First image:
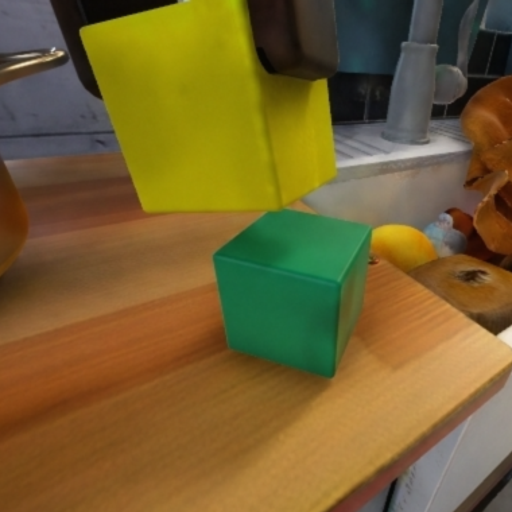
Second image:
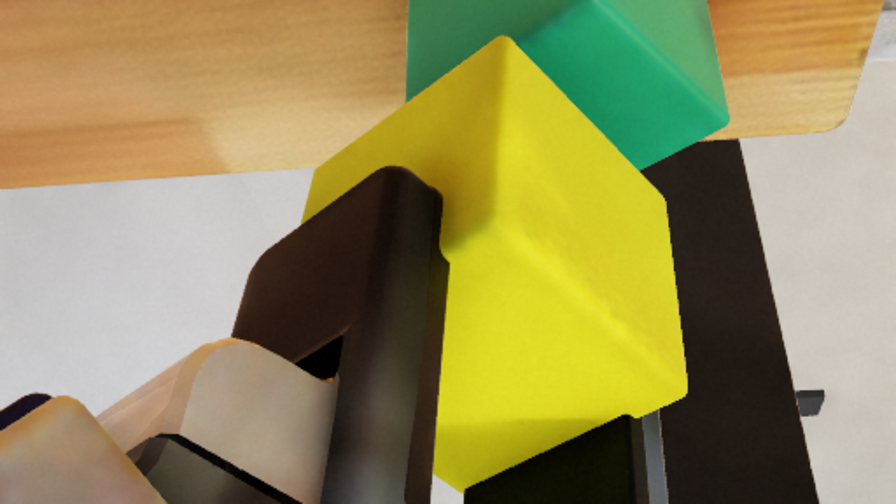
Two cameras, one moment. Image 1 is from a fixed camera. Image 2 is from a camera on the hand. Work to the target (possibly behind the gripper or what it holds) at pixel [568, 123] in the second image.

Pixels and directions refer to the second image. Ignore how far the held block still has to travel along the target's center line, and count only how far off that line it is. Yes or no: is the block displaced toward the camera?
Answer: Yes
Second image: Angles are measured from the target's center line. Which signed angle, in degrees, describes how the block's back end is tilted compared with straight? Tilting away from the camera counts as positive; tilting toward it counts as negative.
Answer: -13°
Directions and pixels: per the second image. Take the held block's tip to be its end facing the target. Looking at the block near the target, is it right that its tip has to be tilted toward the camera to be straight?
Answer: Yes
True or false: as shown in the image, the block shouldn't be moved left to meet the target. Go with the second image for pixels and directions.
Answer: True
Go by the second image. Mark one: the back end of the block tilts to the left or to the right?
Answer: left
